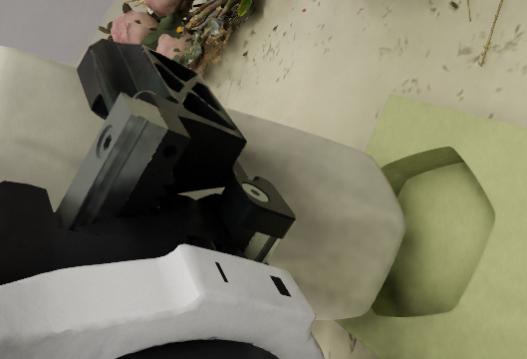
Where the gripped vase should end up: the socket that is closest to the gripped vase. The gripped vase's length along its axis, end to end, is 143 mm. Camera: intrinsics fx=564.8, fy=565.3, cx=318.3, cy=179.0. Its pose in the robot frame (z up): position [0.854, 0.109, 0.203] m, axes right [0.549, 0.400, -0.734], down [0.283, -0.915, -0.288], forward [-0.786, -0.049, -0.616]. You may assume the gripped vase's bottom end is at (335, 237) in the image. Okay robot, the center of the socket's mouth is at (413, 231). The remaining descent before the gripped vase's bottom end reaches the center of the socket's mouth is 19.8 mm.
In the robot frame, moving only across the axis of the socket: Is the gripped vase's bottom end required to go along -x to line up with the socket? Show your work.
Move down in the image ≈ -12.9 mm, along [0.14, -0.99, 0.00]
Move farther from the camera ≈ -22.2 mm, along [-0.99, -0.14, 0.00]
x: -12.9 × 0.14 + -22.2 × -0.99 = 20.2 mm
Answer: no
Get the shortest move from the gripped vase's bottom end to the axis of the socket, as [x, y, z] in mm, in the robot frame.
[20.2, 15.8, 0.0]
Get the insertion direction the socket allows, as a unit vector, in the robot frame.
[0.00, 0.00, -1.00]
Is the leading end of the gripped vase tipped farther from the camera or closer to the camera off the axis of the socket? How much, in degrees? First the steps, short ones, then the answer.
If it were straight, the gripped vase would be seen about 48° from end-on
It's seen about 44° from end-on
Its tail end leans 48 - 44 = 4° closer to the camera, so its leading end points farther from the camera
Answer: 4 deg farther
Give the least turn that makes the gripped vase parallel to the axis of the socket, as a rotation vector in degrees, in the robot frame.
[1, -4, 0]
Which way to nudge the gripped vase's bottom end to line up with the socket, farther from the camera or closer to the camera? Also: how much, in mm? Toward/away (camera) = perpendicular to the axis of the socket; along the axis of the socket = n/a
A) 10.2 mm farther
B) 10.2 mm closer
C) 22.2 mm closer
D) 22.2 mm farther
C
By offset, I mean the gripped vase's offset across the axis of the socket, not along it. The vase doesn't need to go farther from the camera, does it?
No, it doesn't.
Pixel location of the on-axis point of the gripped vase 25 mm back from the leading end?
(293, 223)
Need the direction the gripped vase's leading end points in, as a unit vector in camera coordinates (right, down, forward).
[0.69, 0.28, 0.67]
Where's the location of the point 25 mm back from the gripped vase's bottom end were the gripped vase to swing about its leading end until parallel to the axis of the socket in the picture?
(290, 223)
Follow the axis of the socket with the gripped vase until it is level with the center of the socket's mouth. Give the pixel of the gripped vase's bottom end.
(367, 247)
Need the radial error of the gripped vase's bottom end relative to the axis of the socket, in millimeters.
25.6
